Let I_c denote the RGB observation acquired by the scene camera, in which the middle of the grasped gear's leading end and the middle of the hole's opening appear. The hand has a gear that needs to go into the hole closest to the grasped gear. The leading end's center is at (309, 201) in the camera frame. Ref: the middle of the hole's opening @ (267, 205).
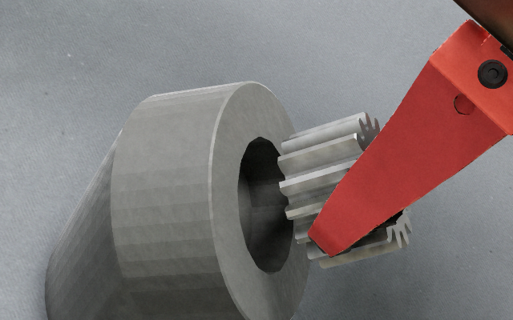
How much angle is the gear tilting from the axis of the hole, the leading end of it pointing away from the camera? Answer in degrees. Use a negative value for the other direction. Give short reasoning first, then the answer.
If it were straight, the gear would be seen about 69° from end-on
It's seen about 69° from end-on
Its back end leans 69 - 69 = 0°
Answer: 0

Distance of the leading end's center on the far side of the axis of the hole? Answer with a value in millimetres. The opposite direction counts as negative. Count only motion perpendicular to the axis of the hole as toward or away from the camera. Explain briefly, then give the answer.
Leading end at (309, 201), hole at (267, 205)
Gap along the axis ≈ 14.1 mm
Pushed straight in, it lands at (266, 205)
Its miss has a component of 0.5 px nearer to the camera
Scale that way ≈ 1.27 px/mm
Offset = 0.5 / 1.27 = 0.4 mm
Answer: -0.4

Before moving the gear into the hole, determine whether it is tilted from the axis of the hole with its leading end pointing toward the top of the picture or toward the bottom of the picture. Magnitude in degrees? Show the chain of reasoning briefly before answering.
Leading end at (309, 201)
10 mm back along its center line: (338, 193)
If it were straight, that would be at (339, 198)
The difference has a component of 5.7 px toward the top of the picture
At about 3.31 px/mm, that's 5.7 / 3.31 = 1.7 mm
Its back end leans asin(1.7 / 10) = 10° that way, so its leading end points toward the bottom of the picture
Answer: 10 deg down

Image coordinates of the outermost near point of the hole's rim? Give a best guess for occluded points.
(238, 207)

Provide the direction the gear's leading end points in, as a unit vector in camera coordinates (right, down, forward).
[-0.87, 0.27, 0.40]

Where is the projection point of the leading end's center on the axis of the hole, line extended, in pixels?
(309, 201)
